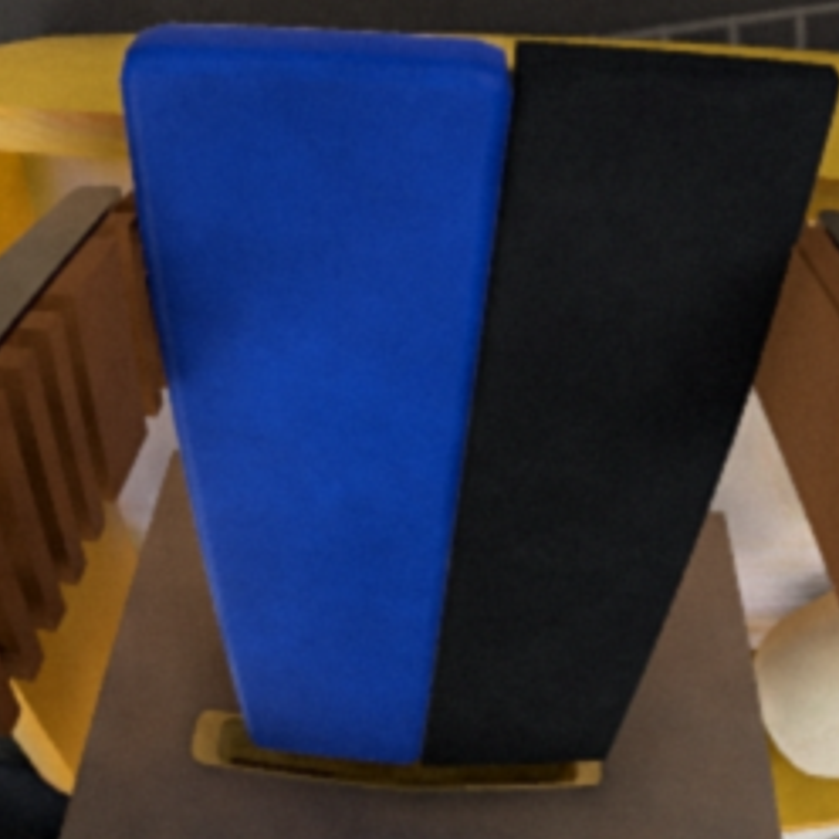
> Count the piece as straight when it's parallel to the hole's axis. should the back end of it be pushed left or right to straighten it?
right
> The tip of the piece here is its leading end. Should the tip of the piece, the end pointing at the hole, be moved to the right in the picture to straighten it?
No
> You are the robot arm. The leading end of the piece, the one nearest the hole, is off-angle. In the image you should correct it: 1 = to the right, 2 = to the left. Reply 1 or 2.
2
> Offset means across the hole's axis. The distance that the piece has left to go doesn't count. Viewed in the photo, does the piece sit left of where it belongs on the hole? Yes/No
No
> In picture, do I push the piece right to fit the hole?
No
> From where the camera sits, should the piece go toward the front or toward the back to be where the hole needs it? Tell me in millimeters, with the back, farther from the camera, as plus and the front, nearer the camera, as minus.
-1.1 mm
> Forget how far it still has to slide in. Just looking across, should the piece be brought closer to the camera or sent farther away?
closer
